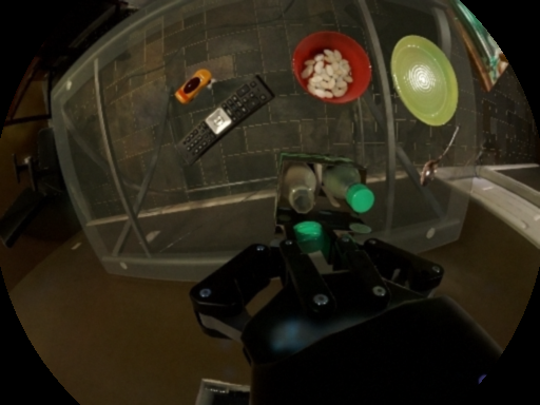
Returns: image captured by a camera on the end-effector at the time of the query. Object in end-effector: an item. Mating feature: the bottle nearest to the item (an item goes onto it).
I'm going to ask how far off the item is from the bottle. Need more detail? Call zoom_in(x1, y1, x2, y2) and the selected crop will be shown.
zoom_in(240, 170, 350, 280)
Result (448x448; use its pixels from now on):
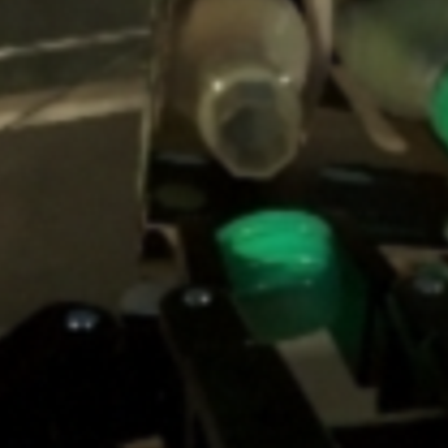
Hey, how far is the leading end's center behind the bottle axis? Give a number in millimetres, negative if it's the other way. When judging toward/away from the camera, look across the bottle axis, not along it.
10.8
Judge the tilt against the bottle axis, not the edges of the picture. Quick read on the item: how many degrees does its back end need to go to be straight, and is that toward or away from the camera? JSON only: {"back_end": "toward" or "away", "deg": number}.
{"back_end": "toward", "deg": 27}
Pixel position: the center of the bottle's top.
(256, 139)
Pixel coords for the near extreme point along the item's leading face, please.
(259, 210)
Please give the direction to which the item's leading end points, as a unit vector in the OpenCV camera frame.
[0.00, -0.77, 0.64]
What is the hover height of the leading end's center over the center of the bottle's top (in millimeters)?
28.4
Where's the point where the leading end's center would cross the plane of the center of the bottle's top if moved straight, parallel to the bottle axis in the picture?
(256, 182)
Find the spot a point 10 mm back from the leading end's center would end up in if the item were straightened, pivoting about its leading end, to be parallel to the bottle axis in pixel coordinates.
(275, 270)
